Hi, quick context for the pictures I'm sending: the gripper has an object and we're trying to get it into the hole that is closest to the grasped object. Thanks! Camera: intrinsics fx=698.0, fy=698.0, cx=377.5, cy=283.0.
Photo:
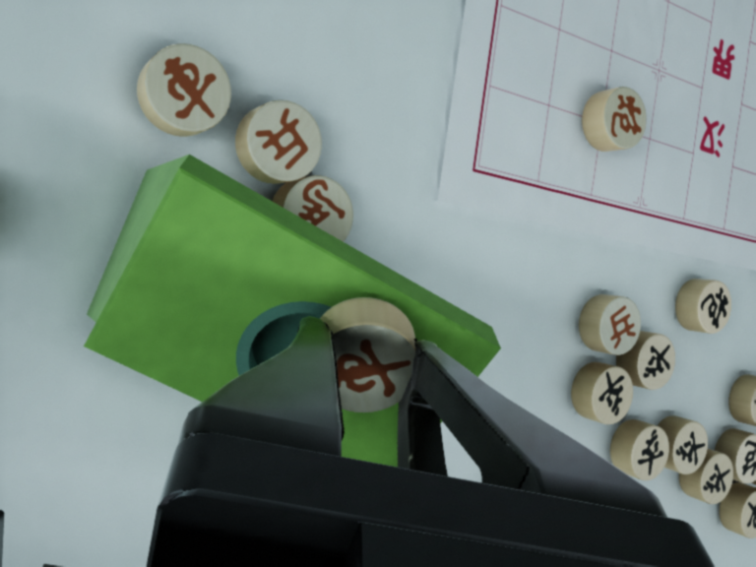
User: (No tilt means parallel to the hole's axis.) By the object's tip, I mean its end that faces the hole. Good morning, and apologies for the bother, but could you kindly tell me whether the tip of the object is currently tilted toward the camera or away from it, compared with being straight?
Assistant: Toward
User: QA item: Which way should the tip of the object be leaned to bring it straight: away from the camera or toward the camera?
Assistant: The tip should be leaned 5° away from the camera.
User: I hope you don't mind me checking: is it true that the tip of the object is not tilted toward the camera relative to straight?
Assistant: No
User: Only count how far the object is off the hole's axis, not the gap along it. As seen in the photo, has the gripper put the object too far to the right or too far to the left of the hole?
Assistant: It has put it too far to the right.
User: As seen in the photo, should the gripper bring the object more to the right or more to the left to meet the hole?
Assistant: It should bring it more to the left.
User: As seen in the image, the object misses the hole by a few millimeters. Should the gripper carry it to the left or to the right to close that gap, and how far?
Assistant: To the left, 14.4 mm
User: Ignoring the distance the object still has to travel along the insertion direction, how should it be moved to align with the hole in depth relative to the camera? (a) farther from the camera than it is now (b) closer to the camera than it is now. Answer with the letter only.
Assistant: a
